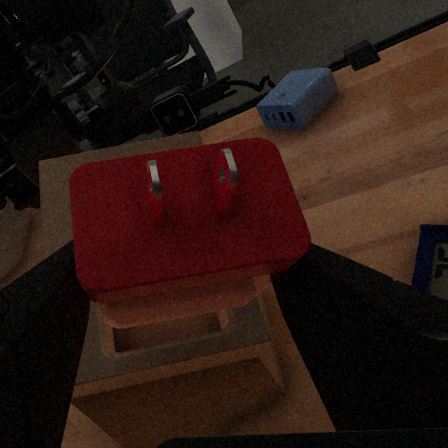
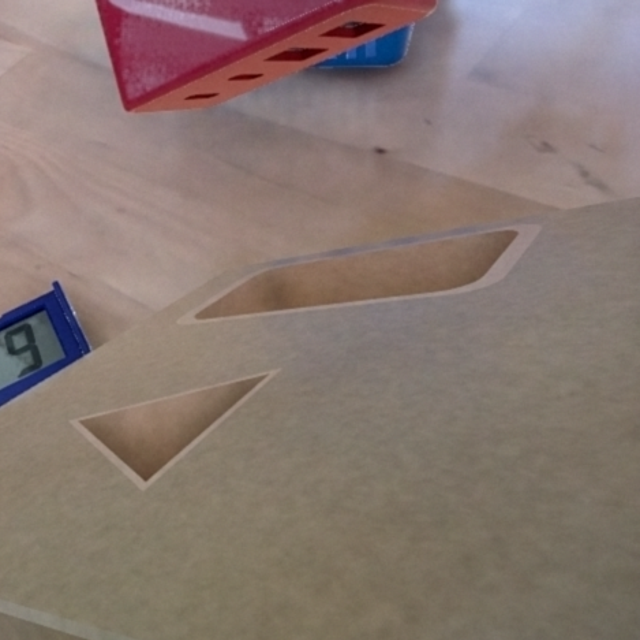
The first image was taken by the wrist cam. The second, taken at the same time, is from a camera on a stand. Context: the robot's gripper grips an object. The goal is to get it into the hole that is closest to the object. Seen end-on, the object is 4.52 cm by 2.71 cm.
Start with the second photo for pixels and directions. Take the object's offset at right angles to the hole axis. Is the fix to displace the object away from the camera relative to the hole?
No
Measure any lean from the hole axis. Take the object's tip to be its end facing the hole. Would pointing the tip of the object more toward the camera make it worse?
Yes
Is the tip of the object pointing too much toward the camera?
Yes
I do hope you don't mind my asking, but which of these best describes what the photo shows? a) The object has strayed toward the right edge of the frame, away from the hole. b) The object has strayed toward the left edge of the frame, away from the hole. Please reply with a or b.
b
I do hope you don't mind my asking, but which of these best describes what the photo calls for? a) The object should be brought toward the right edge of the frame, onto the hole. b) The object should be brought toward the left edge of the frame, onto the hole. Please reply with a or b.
a
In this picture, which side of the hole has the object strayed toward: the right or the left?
It has strayed toward the left.
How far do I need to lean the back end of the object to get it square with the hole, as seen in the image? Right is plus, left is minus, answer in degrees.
-2°
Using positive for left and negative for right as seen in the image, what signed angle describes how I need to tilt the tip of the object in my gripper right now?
-2°
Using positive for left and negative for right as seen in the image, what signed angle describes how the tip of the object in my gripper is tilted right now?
2°
